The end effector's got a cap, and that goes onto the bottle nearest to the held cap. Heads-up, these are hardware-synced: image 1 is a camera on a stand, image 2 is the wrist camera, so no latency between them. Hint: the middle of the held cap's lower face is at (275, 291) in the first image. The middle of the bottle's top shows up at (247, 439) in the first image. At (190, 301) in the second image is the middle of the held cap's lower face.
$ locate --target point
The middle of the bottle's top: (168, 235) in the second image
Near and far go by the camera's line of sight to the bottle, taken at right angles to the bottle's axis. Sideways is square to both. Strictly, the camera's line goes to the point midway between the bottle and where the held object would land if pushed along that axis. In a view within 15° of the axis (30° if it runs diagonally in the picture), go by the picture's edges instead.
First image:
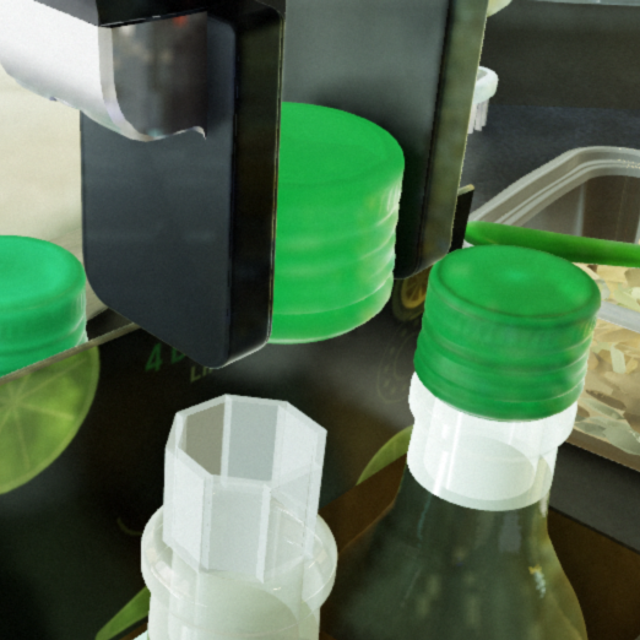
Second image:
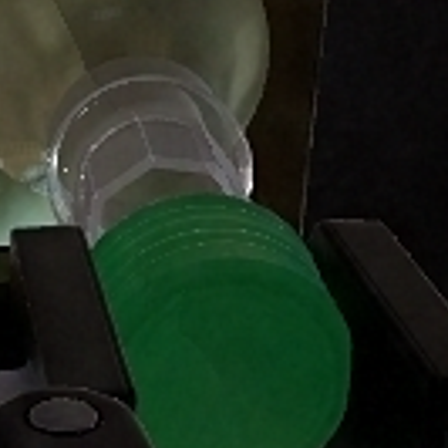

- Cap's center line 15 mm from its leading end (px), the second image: (218, 371)
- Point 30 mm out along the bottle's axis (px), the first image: (263, 213)
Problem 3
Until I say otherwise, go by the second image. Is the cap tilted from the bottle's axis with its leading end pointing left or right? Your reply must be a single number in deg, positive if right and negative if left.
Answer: -1
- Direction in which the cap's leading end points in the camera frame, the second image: [-0.01, -0.38, 0.92]
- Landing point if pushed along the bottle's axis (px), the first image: (263, 444)
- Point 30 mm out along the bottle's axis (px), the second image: (211, 360)
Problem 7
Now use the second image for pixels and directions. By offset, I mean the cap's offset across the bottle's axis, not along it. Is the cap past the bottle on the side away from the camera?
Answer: No
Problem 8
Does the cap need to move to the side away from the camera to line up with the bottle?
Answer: Yes
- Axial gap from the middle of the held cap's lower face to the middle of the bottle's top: 2.1 cm
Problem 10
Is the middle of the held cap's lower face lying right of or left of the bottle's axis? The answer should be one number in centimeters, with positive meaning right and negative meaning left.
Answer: 0.0
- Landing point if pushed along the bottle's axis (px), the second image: (163, 219)
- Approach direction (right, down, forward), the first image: [-0.03, 0.84, 0.54]
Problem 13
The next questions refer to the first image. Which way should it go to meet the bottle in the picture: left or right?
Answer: Left
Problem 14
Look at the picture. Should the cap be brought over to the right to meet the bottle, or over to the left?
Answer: left
